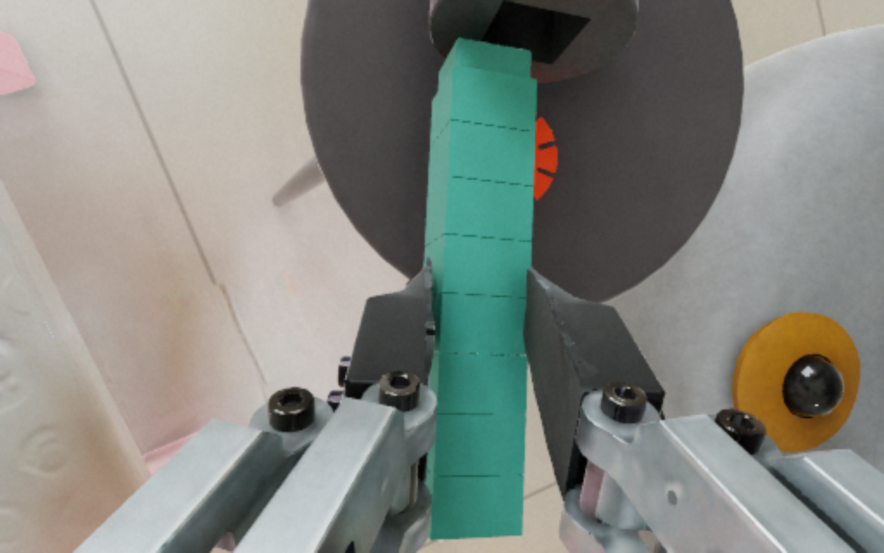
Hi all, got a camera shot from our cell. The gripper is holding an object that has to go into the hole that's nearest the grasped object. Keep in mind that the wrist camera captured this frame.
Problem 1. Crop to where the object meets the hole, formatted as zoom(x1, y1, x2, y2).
zoom(280, 0, 690, 410)
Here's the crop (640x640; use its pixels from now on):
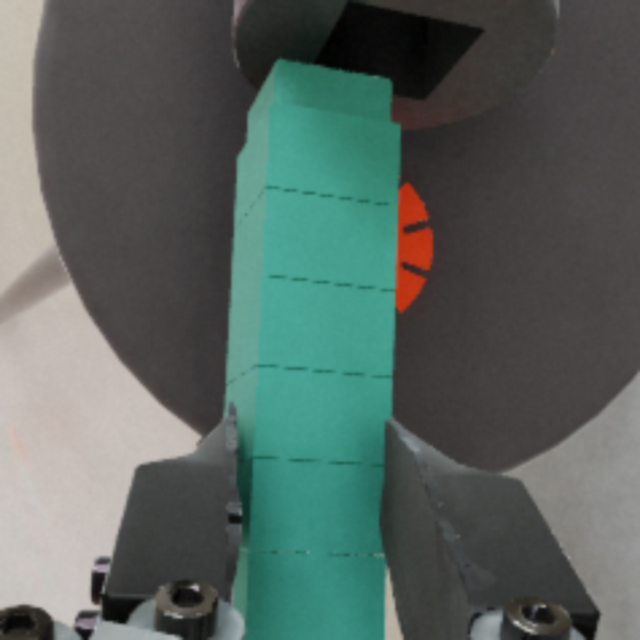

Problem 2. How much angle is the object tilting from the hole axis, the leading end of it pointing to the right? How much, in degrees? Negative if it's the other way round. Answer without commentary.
0

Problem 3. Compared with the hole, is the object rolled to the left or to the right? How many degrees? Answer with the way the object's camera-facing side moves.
2° right

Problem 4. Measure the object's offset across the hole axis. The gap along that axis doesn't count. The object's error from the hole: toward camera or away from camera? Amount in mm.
Away from camera, 3.6 mm.

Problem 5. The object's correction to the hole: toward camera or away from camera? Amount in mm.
Toward camera, 3.6 mm.

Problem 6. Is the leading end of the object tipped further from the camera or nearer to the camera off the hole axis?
nearer

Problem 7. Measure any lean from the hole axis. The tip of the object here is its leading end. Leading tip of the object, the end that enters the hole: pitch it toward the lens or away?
Away

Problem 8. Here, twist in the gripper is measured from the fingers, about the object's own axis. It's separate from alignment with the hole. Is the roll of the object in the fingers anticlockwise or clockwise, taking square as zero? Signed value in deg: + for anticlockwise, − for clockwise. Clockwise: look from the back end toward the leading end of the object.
-13
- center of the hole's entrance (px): [390, 55]
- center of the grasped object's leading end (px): [316, 96]
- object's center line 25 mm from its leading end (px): [310, 247]
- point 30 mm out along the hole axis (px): [382, 240]
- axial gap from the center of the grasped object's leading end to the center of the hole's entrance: 4.9 mm
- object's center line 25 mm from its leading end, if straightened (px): [309, 246]
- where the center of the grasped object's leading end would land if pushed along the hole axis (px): [318, 68]
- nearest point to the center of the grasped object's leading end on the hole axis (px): [388, 84]
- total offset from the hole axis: 11.9 mm
